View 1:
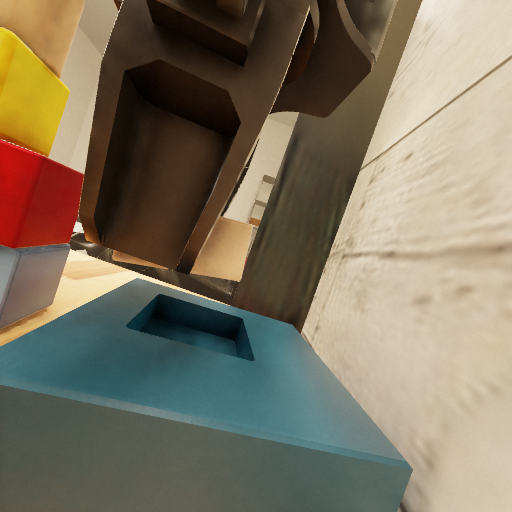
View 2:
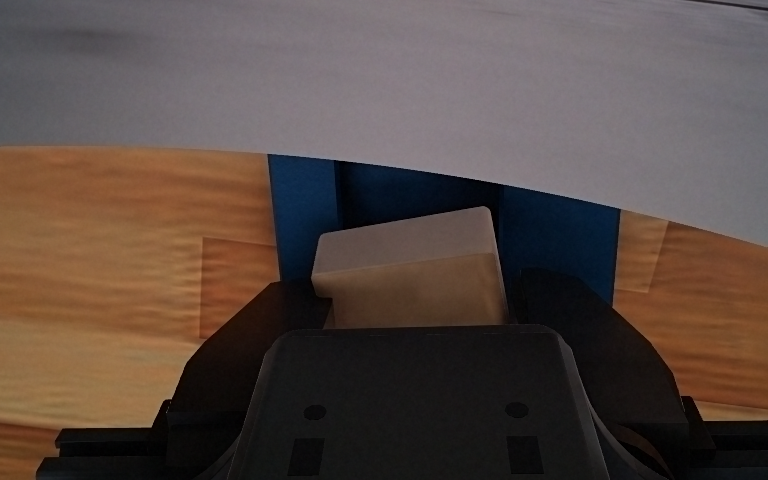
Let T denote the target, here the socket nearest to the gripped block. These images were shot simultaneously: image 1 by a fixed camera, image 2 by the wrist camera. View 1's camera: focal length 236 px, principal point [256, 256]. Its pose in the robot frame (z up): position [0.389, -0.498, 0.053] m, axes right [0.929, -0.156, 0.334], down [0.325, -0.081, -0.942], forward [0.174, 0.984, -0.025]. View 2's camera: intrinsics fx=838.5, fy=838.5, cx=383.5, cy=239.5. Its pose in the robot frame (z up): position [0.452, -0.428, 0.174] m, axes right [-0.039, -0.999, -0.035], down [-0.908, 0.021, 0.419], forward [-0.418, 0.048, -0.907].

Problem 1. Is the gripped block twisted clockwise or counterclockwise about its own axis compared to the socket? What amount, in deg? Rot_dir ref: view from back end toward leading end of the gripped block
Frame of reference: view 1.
10° counterclockwise

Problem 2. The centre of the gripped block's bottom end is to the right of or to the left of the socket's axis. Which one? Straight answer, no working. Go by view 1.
left

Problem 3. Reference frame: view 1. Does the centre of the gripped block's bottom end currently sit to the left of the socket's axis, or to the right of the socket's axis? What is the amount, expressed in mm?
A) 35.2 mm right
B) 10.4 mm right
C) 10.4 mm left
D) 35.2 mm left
C

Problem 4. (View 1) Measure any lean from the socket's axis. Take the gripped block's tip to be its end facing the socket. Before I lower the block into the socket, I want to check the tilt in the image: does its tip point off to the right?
Yes

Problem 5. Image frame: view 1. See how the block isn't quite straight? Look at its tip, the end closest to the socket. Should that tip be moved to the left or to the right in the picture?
Left

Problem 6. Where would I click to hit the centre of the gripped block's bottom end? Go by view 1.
[180, 263]

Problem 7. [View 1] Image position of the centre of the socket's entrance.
[198, 321]

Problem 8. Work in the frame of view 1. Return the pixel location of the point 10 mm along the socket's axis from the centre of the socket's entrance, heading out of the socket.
[209, 290]

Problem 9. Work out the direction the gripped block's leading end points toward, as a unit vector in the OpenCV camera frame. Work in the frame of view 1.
[-0.22, 0.98, 0.03]

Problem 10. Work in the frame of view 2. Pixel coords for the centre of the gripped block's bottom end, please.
[419, 288]

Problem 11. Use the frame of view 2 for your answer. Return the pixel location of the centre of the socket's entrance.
[419, 202]

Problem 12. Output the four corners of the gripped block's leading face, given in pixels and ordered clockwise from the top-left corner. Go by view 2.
[317, 232], [489, 203], [514, 340], [357, 363]

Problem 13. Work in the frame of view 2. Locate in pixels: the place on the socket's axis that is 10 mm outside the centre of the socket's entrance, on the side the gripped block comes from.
[420, 224]

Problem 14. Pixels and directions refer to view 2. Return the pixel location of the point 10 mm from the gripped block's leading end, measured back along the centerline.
[419, 322]

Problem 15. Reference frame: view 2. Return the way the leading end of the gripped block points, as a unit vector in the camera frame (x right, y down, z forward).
[0.04, -0.52, 0.85]

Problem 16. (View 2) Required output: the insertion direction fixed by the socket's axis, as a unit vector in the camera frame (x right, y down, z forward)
[0.03, -0.42, 0.91]

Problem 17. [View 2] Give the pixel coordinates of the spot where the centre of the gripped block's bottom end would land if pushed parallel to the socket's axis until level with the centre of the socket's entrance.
[419, 252]

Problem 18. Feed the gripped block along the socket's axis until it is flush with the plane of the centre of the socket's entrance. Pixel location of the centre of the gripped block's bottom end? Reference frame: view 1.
[164, 311]

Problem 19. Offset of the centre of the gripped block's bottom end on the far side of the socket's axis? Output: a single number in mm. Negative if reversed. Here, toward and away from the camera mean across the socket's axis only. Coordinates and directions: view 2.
10.5

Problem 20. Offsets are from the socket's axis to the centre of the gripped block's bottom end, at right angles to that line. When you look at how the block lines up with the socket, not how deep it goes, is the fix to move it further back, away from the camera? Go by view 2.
No
